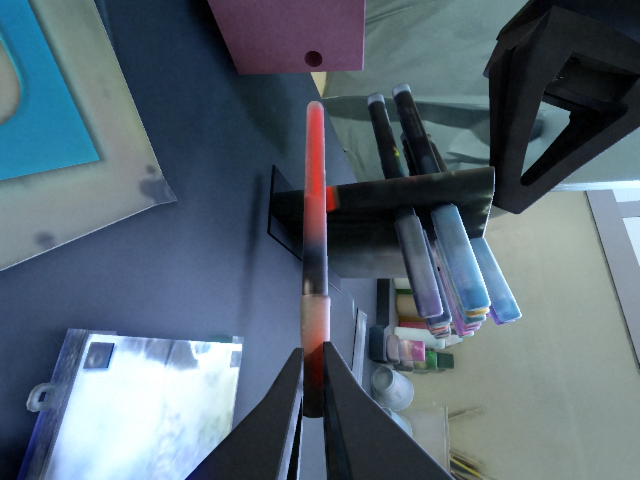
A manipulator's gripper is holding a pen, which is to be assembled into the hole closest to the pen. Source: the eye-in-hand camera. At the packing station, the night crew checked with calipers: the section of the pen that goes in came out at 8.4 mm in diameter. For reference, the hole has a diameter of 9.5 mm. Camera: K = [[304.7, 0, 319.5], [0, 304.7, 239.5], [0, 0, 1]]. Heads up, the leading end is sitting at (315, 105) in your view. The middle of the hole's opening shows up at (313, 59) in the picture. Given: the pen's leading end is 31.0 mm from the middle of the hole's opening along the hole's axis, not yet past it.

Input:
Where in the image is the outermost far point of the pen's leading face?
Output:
(314, 111)
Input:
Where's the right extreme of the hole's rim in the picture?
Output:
(322, 60)
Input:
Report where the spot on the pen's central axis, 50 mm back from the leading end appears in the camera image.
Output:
(314, 201)
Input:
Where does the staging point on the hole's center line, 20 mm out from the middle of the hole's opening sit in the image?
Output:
(310, 90)
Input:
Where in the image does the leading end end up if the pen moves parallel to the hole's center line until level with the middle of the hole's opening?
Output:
(319, 55)
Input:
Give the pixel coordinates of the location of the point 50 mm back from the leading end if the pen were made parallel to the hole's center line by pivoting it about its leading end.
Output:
(306, 202)
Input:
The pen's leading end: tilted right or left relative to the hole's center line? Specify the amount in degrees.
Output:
left, 4°
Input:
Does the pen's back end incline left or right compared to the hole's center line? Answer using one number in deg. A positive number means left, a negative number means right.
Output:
-4
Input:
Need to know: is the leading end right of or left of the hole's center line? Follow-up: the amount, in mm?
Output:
right, 2.9 mm
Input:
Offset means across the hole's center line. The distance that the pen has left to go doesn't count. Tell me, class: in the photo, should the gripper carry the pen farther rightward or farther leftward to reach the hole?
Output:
It should carry it farther leftward.
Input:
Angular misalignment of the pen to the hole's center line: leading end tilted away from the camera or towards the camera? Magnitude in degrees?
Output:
away, 1°
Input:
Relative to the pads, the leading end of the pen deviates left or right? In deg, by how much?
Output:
0°
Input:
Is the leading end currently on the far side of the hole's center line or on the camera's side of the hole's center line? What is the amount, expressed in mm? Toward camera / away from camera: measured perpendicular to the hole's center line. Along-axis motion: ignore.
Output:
camera's side, 2.8 mm
